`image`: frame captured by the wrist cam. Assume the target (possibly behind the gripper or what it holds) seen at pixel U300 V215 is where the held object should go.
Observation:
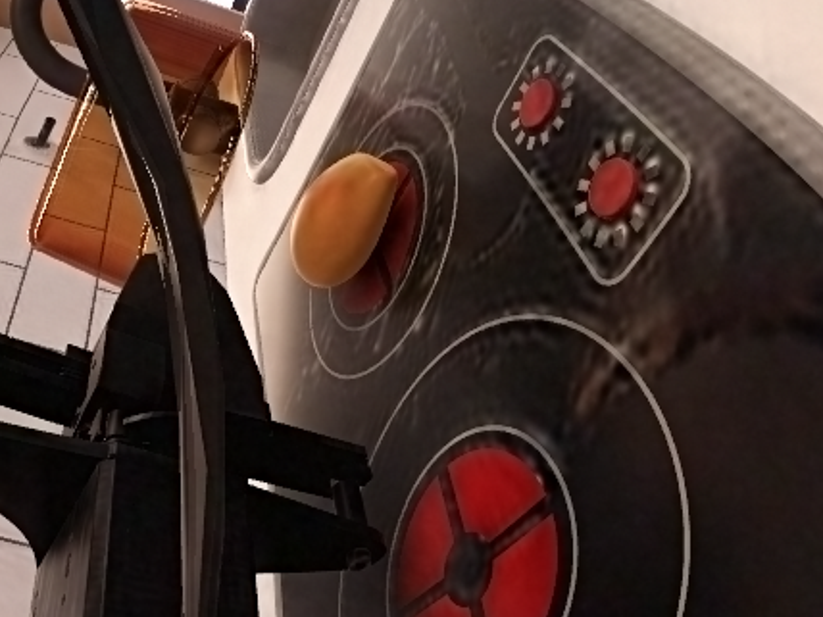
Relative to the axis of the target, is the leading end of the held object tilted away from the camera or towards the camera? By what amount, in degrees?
2° away

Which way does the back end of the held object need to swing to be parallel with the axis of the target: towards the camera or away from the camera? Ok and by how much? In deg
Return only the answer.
2° away

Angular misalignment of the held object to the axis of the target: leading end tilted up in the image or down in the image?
down

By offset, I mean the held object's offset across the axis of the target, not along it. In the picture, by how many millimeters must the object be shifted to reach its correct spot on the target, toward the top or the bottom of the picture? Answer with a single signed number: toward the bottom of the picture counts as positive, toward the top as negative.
+4.7 mm

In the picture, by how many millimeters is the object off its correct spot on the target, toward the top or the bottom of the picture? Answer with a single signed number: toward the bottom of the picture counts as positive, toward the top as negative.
-4.7 mm

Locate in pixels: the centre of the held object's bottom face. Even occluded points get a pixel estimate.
(193, 165)

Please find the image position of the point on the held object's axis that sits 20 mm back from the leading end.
(130, 140)

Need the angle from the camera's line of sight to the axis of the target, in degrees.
71

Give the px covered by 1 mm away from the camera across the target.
1.1

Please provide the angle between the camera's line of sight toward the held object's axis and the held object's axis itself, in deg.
79

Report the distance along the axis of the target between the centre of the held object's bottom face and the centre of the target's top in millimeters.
36.1 mm

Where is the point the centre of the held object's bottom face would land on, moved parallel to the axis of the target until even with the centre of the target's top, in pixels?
(305, 201)
